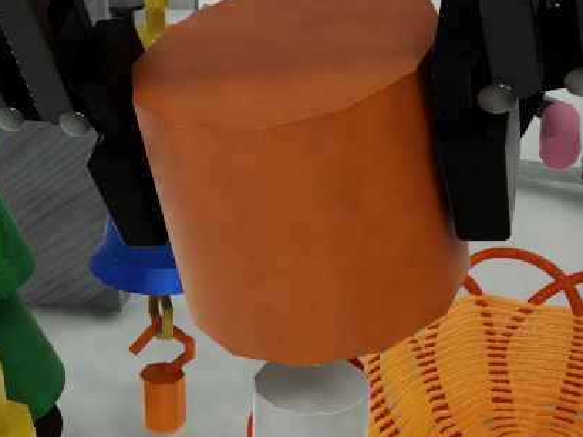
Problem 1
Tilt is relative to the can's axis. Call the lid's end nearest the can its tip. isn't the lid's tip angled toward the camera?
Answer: no
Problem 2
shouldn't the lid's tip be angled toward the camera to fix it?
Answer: yes
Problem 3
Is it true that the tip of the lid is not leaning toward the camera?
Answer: Yes
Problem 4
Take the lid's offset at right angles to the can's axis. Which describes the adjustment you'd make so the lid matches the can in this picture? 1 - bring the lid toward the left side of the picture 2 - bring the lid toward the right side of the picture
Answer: 1
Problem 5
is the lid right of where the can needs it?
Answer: yes
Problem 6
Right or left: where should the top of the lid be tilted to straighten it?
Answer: right
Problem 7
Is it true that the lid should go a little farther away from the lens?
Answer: No
